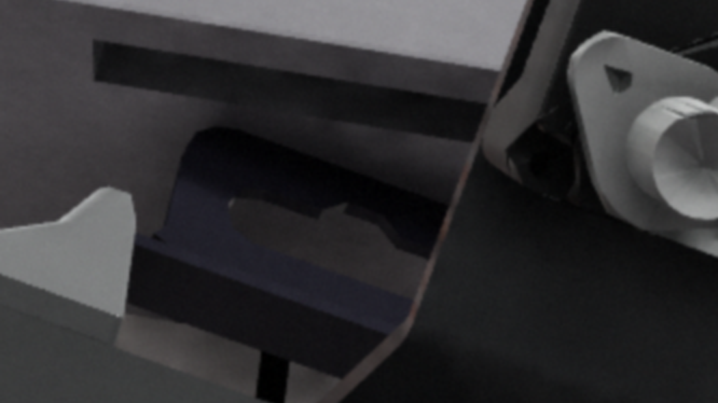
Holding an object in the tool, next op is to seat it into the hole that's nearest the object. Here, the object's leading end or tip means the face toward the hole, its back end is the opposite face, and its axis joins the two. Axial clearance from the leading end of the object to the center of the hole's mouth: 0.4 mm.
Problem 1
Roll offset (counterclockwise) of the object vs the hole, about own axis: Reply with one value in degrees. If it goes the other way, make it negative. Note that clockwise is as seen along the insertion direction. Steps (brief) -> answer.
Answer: Across its leading end, its midline runs from (206, 124) to (530, 241)
Matched to the hole, that would run from (198, 157) to (541, 208)
So it's rolled about 16° clockwise
Answer: -16
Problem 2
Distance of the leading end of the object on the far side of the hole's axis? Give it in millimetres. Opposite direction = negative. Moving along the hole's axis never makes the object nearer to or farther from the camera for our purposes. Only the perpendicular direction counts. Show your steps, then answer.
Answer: Leading end at (369, 183), hole at (305, 95)
Gap along the axis ≈ 0.4 mm
Pushed straight in, it lands at (370, 180)
Its miss has a component of 68.3 px farther from the camera
Scale that way ≈ 5.65 px/mm
Offset = 68.3 / 5.65 = 12.1 mm
Answer: 12.1
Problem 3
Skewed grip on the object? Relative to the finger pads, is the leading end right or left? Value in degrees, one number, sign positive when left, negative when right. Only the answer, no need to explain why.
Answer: 0
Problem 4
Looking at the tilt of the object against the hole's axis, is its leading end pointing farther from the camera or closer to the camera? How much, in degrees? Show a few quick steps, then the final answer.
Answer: Leading end at (369, 183)
20 mm back along its center line: (340, 317)
If it were straight, that would be at (335, 330)
The difference has a component of 13.4 px closer to the camera
At about 5.43 px/mm, that's 13.4 / 5.43 = 2.5 mm
Its back end leans asin(2.5 / 20) = 7° that way, so its leading end points farther from the camera
Answer: 7° farther
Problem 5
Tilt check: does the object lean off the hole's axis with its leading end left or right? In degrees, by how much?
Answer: 0°
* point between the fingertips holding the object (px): (340, 330)
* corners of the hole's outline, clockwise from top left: (92, 39), (523, 109), (519, 150), (93, 80)
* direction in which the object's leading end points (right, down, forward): [0.17, -0.70, 0.69]
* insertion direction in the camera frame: [0.20, -0.78, 0.60]
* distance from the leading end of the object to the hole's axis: 15.0 mm
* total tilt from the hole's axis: 7°
